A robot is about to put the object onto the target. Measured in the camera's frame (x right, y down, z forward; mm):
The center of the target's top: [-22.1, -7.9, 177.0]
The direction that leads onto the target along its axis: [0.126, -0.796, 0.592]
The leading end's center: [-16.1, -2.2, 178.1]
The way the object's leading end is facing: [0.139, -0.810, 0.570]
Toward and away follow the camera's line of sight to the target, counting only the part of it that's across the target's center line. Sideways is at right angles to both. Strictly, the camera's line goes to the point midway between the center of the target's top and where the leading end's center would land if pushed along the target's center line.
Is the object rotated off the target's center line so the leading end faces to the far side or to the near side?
Near side
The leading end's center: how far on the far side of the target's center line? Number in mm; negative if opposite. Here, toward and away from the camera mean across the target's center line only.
3
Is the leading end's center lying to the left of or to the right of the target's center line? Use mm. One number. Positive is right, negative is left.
7
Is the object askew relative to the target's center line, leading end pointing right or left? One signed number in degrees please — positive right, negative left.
0
